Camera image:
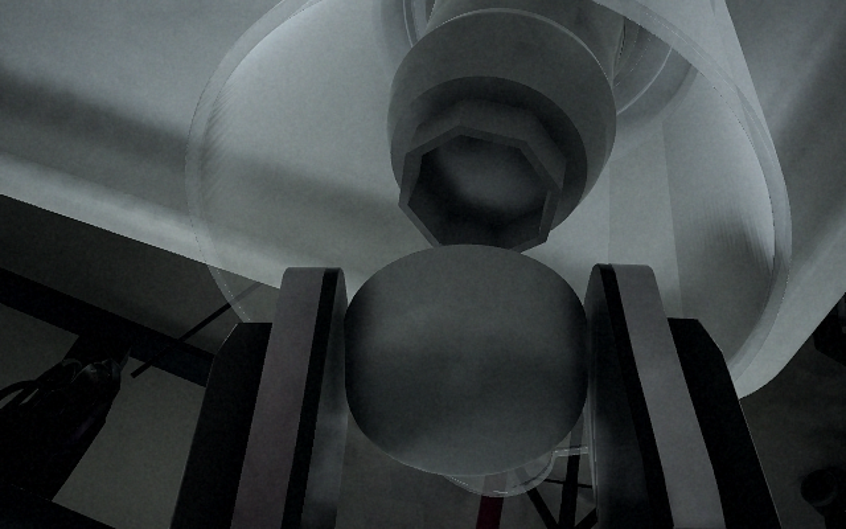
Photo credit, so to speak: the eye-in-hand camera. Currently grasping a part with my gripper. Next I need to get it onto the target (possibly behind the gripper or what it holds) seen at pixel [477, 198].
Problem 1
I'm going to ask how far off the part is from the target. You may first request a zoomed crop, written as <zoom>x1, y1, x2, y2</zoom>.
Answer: <zoom>250, 0, 740, 490</zoom>
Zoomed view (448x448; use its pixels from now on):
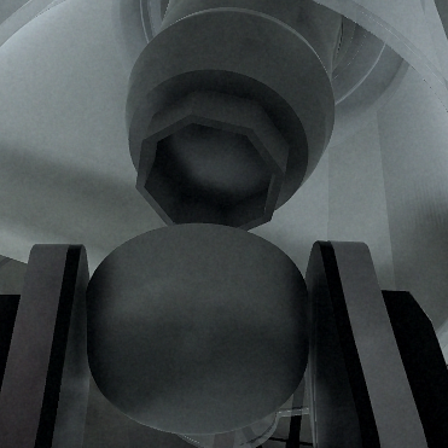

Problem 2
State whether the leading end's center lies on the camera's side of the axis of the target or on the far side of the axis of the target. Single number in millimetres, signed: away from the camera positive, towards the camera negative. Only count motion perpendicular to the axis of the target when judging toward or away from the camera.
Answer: 2.9

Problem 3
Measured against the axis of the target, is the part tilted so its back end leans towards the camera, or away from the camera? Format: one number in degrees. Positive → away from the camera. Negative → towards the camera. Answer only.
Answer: -2.8

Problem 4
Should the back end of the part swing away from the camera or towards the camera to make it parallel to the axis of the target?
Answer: away

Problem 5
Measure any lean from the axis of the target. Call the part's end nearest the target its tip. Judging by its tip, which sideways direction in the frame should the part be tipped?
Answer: Right

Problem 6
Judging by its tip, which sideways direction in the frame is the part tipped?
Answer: Left

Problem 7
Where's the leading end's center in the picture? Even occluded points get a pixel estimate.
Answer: (196, 310)

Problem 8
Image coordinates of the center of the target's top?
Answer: (207, 181)

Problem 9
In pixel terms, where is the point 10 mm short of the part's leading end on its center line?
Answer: (197, 365)

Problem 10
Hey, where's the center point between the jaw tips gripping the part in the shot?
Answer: (196, 275)

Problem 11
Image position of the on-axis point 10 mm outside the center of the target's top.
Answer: (196, 218)

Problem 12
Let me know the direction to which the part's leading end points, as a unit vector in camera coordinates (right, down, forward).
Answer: [0.02, -0.64, 0.77]

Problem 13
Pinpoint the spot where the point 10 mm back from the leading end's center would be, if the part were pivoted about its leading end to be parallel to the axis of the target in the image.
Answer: (182, 364)

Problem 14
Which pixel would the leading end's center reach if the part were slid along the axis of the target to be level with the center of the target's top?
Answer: (224, 200)
